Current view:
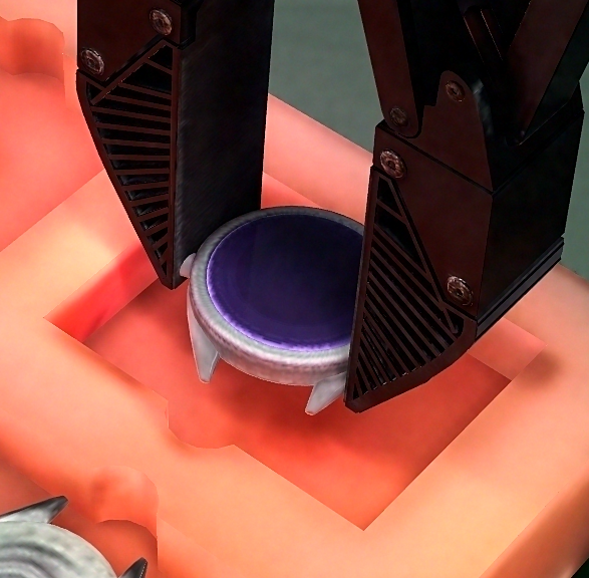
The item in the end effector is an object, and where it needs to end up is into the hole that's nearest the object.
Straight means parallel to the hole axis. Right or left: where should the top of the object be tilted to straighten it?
left

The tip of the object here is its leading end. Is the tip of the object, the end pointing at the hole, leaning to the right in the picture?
No

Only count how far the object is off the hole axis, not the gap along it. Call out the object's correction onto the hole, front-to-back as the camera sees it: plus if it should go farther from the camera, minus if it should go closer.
-1.0 mm
